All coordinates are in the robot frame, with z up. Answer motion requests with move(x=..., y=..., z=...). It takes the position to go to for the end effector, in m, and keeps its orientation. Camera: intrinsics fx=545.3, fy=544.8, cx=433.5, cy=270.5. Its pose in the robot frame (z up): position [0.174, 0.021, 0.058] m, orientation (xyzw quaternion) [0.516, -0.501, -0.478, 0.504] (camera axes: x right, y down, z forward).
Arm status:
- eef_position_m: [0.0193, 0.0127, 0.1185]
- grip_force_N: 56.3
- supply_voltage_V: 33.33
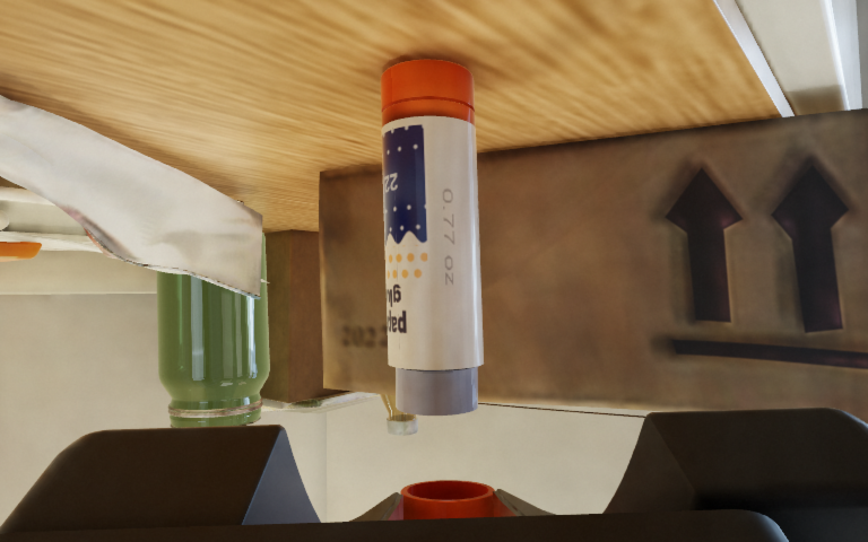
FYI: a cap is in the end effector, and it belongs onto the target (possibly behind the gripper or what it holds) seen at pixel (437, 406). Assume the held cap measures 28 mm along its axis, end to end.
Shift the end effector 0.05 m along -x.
move(x=-0.0307, y=0.0127, z=0.1185)
